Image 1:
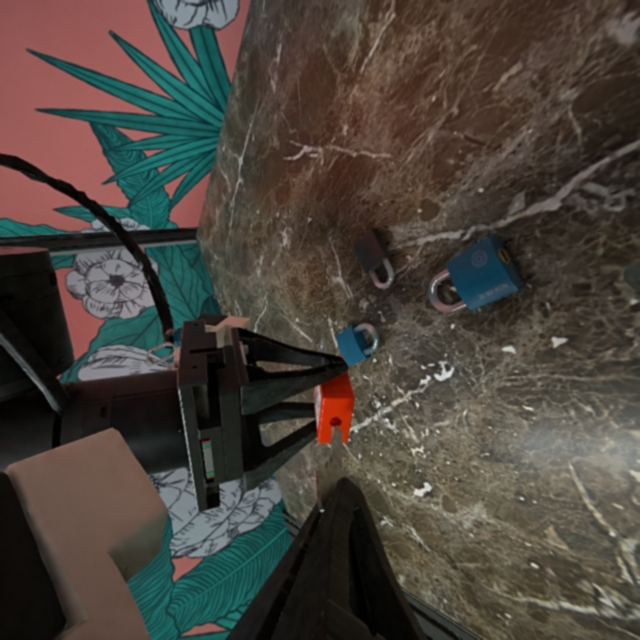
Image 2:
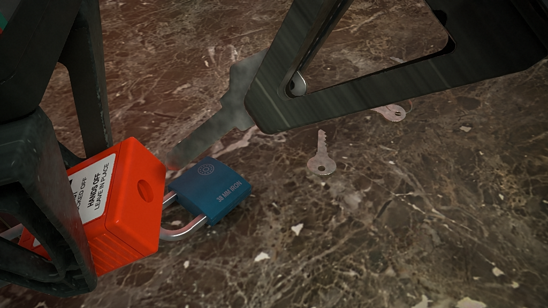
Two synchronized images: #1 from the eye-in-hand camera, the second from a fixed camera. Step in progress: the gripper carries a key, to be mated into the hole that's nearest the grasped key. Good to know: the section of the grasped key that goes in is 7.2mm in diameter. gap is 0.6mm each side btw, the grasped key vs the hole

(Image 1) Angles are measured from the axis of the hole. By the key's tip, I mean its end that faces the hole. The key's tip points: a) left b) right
b
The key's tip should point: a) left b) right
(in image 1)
a
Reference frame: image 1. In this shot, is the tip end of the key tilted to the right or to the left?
It's tilted to the right.
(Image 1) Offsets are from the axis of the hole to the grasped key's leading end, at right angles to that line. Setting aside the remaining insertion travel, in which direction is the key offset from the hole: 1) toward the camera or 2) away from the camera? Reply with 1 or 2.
1
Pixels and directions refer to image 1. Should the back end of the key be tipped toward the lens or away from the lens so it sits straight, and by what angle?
Away from the lens, 7°
